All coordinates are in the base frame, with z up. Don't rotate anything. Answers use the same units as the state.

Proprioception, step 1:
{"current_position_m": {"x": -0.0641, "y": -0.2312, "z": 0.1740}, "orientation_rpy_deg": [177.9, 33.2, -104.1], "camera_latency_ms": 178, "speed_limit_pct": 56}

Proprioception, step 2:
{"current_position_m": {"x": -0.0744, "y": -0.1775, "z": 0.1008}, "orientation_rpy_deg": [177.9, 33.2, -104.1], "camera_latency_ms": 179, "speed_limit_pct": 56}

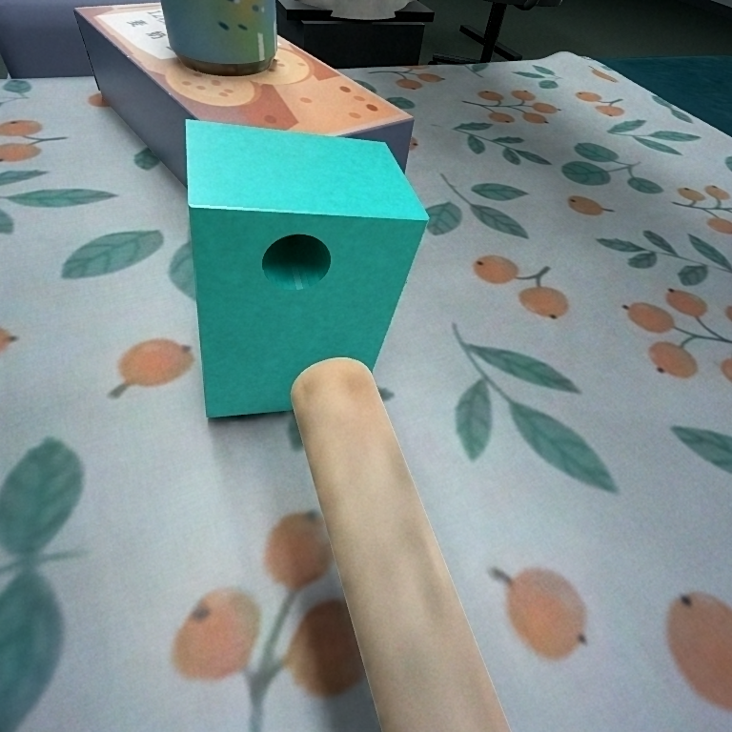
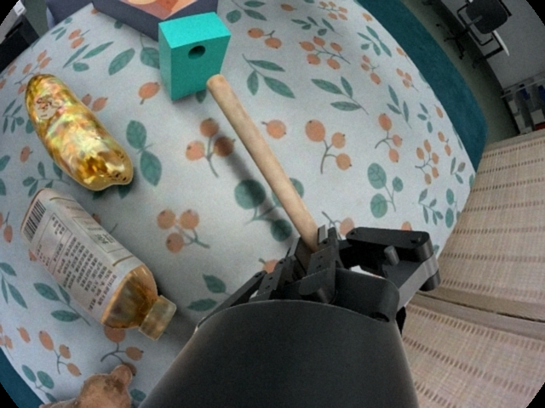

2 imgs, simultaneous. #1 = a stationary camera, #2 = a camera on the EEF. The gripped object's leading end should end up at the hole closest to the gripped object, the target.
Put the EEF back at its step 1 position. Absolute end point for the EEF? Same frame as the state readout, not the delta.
{"x": -0.0641, "y": -0.2312, "z": 0.1740}
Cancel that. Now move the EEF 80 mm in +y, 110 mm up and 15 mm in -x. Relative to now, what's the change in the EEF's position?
{"x": -0.0150, "y": 0.0800, "z": 0.1100}
